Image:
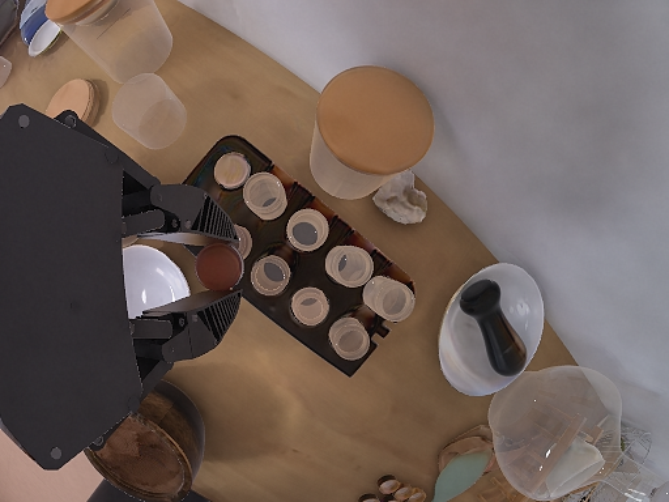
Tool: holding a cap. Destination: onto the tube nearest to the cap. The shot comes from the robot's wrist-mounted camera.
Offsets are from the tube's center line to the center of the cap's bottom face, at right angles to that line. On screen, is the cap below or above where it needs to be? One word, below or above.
below

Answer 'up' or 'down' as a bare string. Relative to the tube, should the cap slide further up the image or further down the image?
up

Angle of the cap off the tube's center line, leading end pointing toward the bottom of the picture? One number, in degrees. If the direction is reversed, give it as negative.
+1

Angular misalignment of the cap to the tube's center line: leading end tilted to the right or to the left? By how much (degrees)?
left, 7°

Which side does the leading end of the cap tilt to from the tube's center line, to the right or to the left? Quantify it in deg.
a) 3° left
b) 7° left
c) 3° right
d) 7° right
b

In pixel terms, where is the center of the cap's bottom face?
[221, 266]

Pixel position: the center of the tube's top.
[224, 242]

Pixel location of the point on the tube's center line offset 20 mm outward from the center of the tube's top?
[217, 242]

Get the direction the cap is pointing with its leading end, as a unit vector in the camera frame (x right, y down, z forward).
[-0.24, 0.00, 0.97]

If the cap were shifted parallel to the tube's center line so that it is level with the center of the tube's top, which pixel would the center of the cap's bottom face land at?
[226, 264]

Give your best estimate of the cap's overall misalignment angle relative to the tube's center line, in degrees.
7°
